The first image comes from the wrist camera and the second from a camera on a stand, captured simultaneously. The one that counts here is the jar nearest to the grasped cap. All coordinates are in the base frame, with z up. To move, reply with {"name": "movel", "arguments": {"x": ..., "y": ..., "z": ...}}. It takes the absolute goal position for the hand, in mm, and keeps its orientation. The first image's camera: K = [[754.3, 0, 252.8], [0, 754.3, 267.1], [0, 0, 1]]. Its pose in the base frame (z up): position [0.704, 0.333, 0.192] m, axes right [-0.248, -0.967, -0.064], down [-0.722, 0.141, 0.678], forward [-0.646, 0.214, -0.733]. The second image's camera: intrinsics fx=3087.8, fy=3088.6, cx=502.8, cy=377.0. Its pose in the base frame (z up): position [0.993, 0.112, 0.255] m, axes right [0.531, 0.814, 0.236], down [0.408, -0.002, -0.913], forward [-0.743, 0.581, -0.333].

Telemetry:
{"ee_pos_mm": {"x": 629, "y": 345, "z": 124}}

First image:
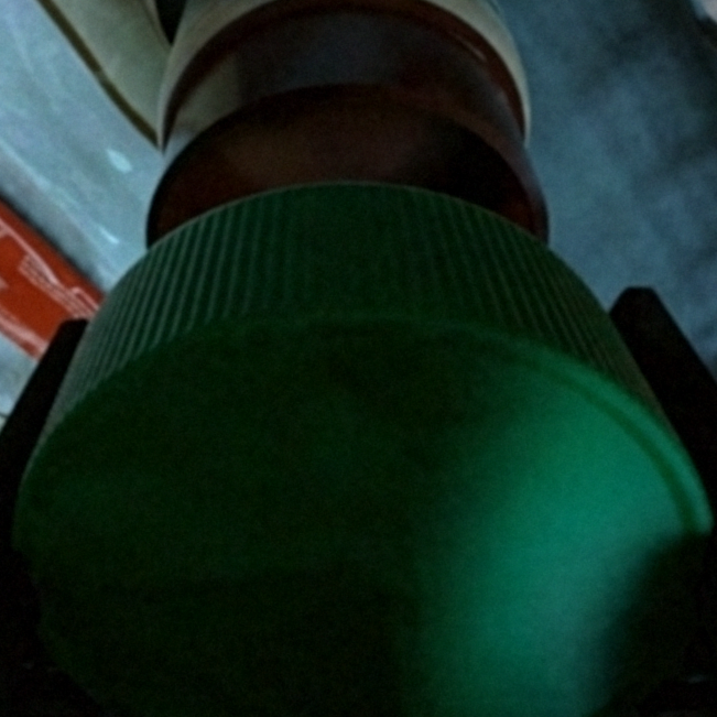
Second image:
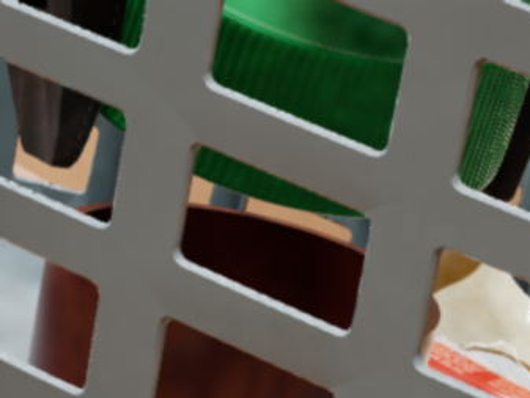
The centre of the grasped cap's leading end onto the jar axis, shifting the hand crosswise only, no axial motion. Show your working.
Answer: Now at {"x": 629, "y": 345, "z": 124}
Move by {"x": 4, "y": -1, "z": 0}
x: 629 + 4 = 633
y: 345 - 1 = 344
z: 124 + 0 = 124
Final answer: {"name": "movel", "arguments": {"x": 633, "y": 344, "z": 124}}
